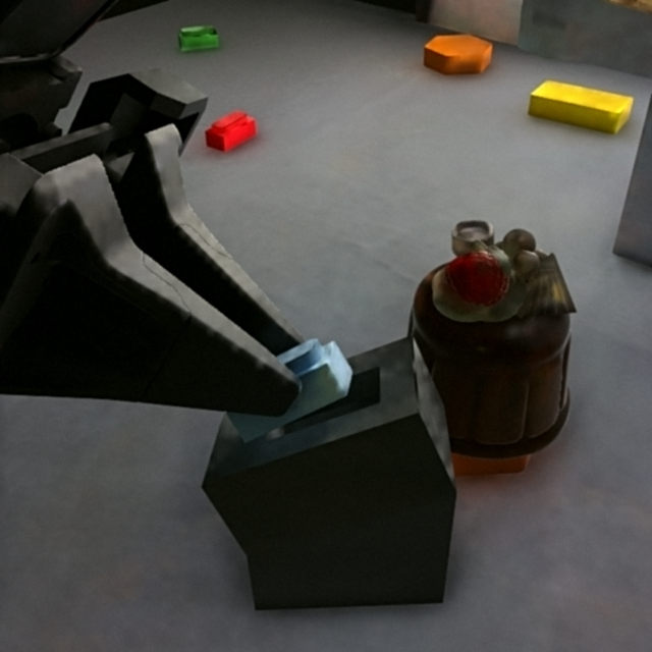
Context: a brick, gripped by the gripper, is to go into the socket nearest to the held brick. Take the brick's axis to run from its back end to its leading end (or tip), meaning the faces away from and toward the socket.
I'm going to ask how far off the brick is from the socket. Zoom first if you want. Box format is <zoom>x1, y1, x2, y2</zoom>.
<zoom>110, 290, 410, 590</zoom>
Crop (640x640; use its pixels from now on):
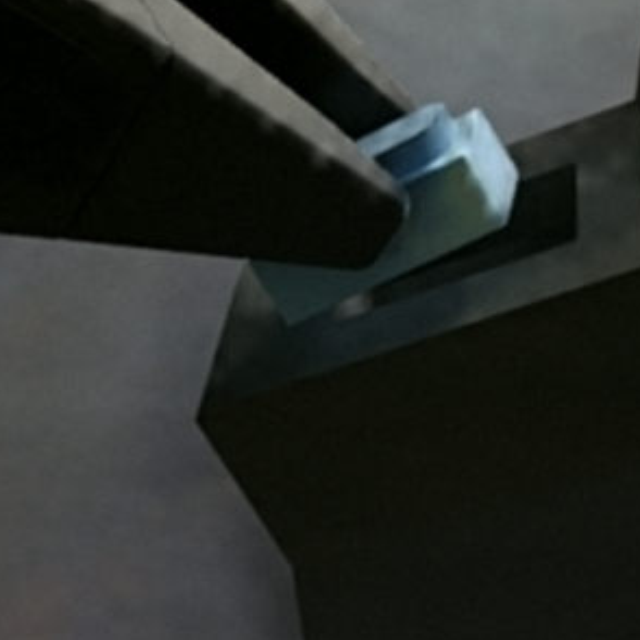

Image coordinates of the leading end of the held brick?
(405, 248)

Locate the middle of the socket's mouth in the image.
(456, 240)

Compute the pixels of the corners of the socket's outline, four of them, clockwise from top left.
(348, 241), (576, 161), (577, 239), (331, 323)

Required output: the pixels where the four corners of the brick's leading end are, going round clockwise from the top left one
(314, 269), (519, 171), (507, 225), (286, 328)

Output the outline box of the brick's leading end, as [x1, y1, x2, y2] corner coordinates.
[286, 171, 519, 328]

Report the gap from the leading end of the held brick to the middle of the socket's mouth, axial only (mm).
5 mm

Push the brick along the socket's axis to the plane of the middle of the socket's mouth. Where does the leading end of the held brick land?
(421, 277)

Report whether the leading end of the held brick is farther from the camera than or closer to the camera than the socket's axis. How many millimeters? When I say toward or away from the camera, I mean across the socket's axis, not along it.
Closer, 4 mm

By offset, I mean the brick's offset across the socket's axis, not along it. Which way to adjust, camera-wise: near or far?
Far.

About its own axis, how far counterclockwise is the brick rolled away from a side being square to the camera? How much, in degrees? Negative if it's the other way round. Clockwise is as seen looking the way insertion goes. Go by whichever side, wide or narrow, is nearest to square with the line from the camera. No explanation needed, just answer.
-22

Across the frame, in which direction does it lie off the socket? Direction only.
left

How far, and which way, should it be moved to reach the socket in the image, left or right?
6 mm right

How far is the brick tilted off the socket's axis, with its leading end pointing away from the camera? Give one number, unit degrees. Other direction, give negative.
-11

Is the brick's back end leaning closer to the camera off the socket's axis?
No

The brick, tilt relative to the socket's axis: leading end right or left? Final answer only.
Right

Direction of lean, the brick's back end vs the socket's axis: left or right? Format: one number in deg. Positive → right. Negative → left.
-3
